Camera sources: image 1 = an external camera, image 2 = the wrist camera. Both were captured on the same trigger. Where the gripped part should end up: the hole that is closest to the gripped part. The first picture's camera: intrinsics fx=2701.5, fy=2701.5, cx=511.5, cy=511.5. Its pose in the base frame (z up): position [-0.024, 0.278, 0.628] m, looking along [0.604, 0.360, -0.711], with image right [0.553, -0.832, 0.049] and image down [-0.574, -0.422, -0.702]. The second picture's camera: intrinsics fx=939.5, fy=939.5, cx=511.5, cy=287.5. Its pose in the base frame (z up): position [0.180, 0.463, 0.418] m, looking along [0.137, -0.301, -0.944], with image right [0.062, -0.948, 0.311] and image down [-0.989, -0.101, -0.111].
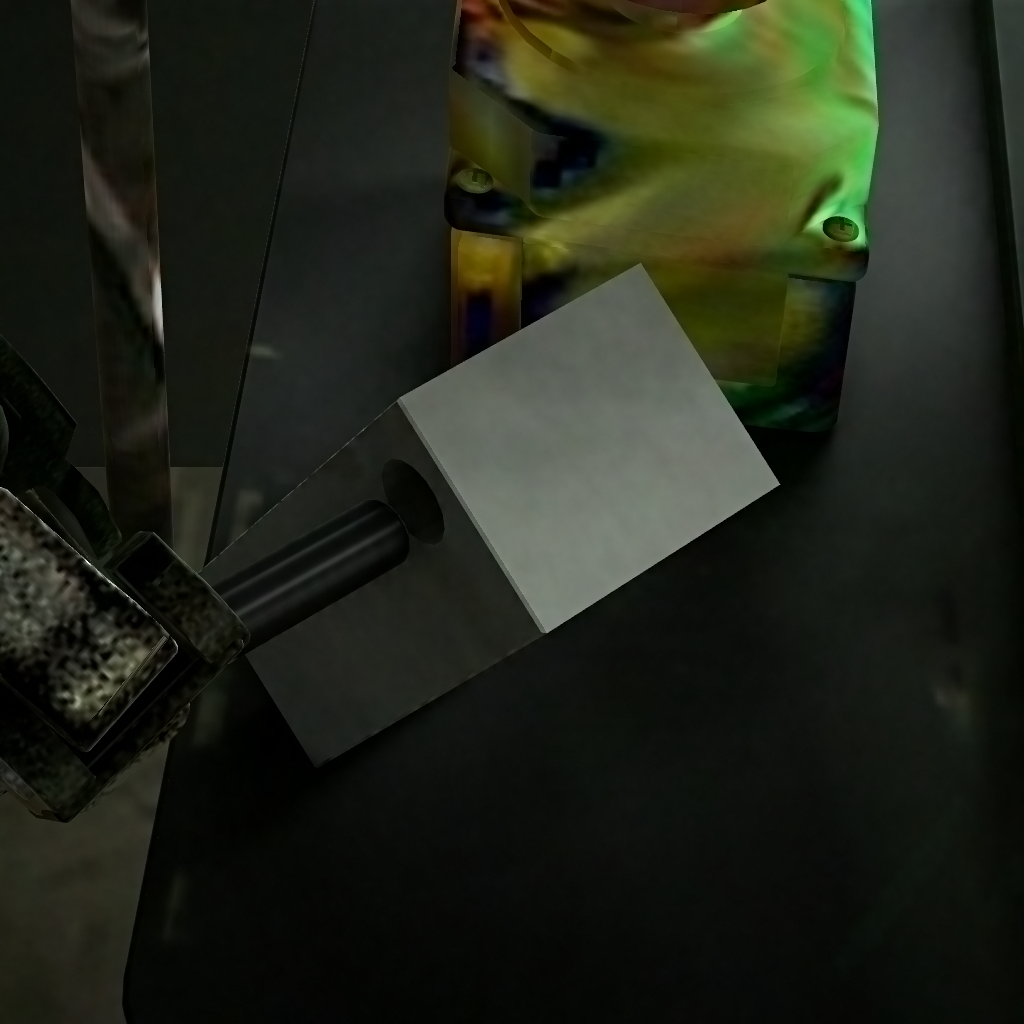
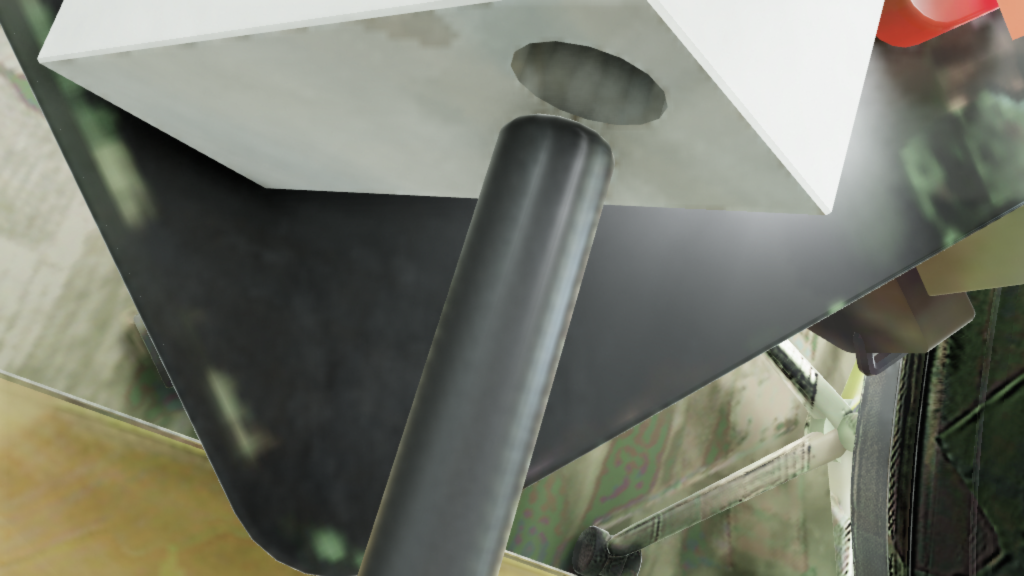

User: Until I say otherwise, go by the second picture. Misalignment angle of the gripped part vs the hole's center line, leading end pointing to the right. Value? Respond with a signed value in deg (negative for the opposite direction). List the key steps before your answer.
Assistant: Leading end at (561, 134)
30 mm back along its center line: (463, 462)
If it were straight, that would be at (456, 461)
The difference has a component of 6.8 px to the right
At about 12.21 px/mm, that's 6.8 / 12.21 = 0.6 mm
Its rear end leans asin(0.6 / 30) = 1° that way, so its leading end points to the left
Answer: -1
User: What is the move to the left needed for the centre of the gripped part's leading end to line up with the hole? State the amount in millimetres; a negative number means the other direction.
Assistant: -0.9
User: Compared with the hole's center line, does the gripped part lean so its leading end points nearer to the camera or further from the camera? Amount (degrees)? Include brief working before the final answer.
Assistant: If it were straight, the gripped part would be seen about 68° from end-on
It's seen about 66° from end-on
Its rear end leans 68 - 66 = 2° nearer to the camera, so its leading end points further from the camera
Answer: Further, 2°
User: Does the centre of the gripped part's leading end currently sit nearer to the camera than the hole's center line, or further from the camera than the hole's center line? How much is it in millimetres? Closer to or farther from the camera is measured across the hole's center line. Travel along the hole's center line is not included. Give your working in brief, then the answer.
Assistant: The second picture: leading end at (561, 134), hole at (588, 86)
The first picture: leading end at (391, 527), hole at (412, 501)
Let g be the gap along the axis, d the offset away from the second picture's camera, and s the offset to the right in the second picture
s ≈ -0.9 mm
In the second picture it looks 4.7 mm out along the axis: 0.91 g + 0.42 d = 4.7
In the first picture it looks 1.7 mm across the axis (down is positive): 0.79 d + 0.61 s = 1.7
Solving: g = 3.9 mm, d = 2.8 mm
Answer: Further, 2.8 mm
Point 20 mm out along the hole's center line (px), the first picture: (306, 564)
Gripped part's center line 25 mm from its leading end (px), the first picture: (258, 603)
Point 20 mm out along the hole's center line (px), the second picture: (519, 300)
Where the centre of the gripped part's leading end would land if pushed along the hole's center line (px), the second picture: (574, 95)
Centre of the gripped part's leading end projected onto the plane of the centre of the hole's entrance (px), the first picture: (411, 515)
